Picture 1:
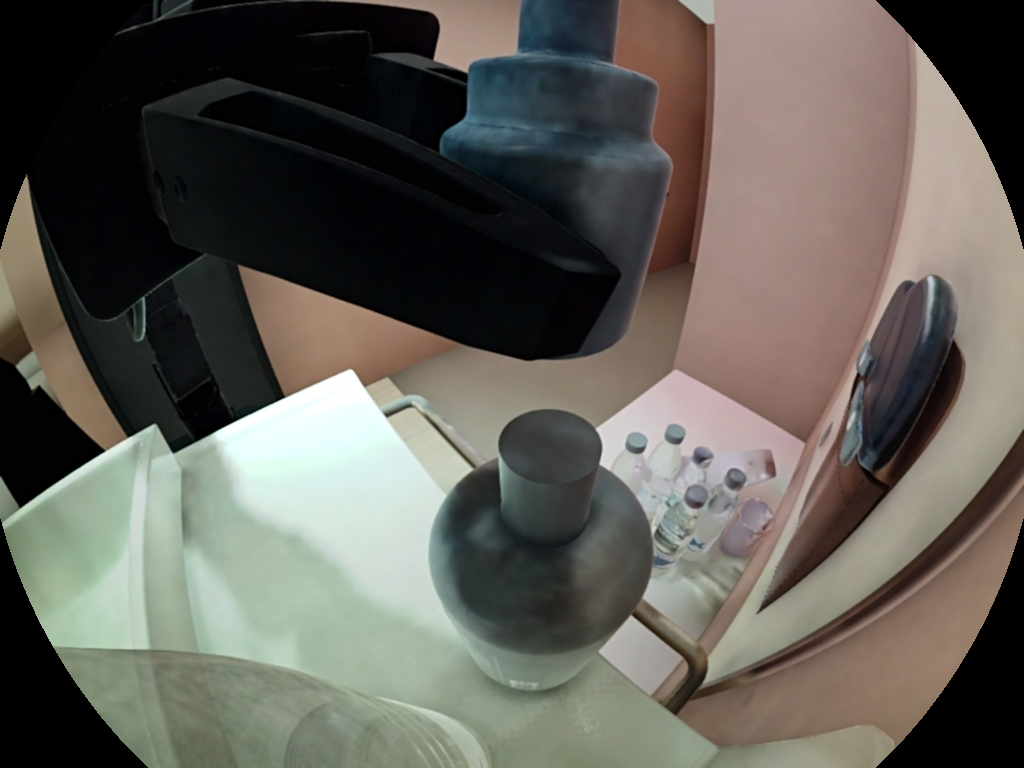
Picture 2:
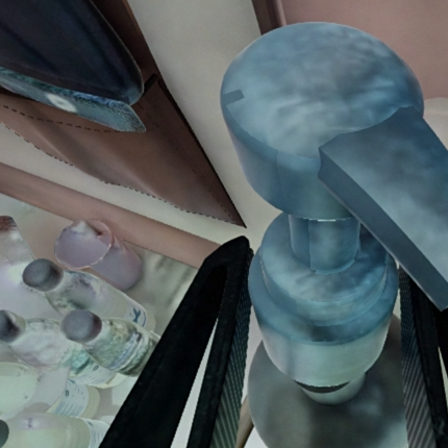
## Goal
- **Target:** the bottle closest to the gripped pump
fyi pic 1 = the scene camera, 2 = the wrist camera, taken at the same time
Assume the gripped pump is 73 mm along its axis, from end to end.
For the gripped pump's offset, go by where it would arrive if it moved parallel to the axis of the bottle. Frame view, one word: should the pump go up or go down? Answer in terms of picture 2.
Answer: up
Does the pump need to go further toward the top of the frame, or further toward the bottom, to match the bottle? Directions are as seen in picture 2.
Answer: Further toward the top
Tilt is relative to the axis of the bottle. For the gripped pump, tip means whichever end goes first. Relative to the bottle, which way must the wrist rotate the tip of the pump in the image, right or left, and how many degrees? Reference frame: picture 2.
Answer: Right, 6 degrees
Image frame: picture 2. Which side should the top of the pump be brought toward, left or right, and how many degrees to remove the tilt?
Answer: Left, 6°
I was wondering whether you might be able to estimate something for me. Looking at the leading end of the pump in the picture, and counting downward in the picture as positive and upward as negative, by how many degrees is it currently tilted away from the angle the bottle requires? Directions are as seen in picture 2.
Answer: +8°
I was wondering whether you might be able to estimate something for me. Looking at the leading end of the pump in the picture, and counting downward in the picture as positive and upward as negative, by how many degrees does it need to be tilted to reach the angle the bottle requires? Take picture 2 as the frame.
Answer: -8°
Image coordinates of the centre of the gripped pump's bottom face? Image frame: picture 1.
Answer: (540, 301)
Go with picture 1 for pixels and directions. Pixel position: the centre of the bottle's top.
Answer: (550, 442)
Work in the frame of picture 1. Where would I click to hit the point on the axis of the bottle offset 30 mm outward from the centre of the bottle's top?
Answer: (558, 321)
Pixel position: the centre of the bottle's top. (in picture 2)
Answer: (324, 355)
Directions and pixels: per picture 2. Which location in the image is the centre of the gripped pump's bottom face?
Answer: (325, 328)
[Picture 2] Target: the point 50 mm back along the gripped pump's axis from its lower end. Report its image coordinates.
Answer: (325, 193)
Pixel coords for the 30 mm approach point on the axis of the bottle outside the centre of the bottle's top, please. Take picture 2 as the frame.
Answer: (309, 328)
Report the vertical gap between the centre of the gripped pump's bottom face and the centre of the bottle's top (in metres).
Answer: 0.0354 m
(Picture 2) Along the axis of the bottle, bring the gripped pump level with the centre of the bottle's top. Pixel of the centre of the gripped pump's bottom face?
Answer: (338, 359)
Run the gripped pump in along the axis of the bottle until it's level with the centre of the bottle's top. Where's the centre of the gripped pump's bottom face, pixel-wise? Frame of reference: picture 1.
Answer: (535, 454)
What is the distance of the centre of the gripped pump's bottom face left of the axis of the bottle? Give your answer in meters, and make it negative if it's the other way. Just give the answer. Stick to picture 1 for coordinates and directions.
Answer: 0.0032
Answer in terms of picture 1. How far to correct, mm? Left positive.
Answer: -3.2 mm
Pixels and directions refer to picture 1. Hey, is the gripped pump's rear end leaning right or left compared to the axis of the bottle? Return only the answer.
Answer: Right
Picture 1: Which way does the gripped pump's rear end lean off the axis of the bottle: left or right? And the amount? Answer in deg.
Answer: Right, 5 degrees
